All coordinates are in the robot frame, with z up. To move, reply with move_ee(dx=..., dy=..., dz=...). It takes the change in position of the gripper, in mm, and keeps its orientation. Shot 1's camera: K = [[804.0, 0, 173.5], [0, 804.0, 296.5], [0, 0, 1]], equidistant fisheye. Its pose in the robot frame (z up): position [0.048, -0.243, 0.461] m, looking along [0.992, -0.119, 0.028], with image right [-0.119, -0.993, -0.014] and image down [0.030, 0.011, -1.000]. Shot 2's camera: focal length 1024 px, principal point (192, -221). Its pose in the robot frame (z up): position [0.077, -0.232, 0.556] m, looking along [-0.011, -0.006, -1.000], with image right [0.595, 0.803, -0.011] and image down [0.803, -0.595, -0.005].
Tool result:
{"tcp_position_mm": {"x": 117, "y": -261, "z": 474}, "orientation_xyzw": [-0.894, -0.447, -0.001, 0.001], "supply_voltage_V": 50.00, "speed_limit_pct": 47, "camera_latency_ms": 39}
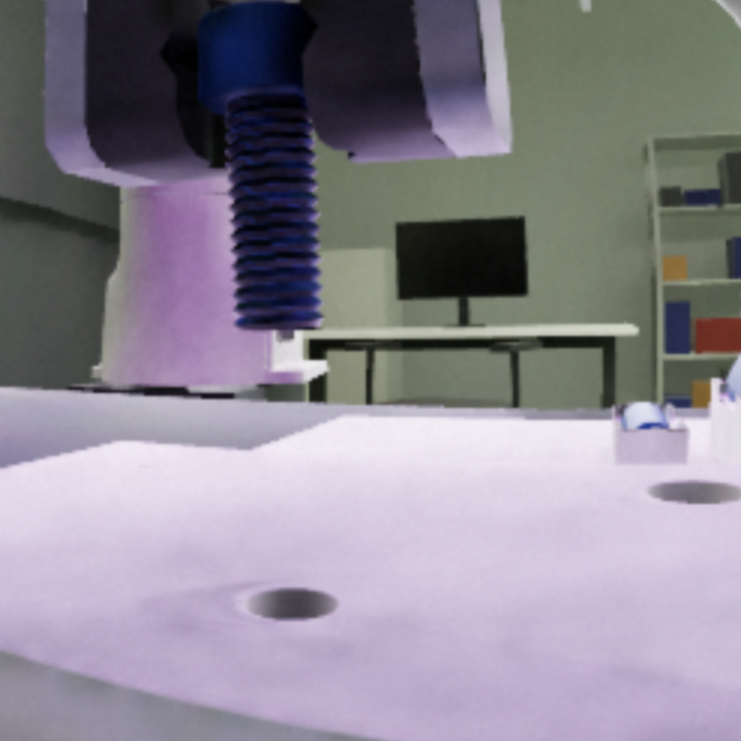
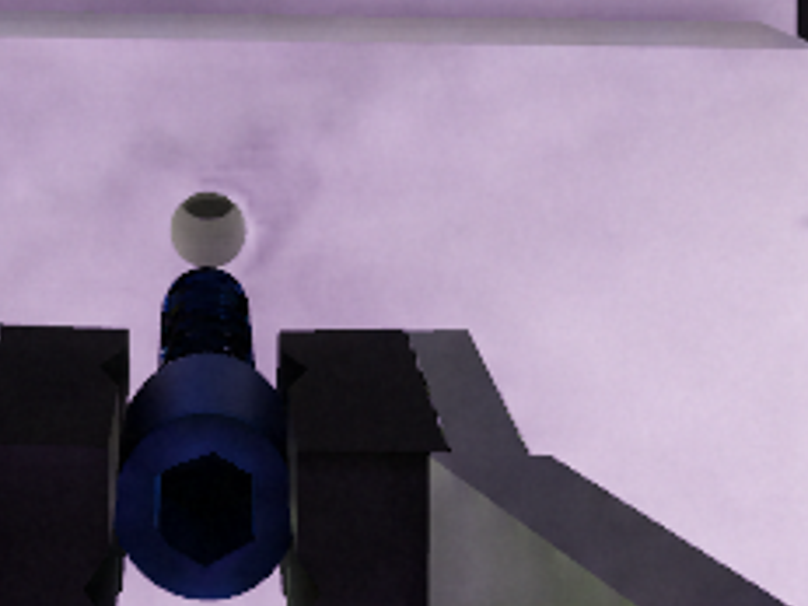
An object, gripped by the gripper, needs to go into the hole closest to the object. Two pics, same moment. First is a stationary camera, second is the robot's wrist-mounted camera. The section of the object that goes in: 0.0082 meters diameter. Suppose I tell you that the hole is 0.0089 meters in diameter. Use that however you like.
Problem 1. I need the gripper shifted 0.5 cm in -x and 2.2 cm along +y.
move_ee(dx=-5, dy=22, dz=0)
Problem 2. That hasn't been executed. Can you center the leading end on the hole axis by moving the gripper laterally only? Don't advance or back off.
move_ee(dx=4, dy=-2, dz=0)
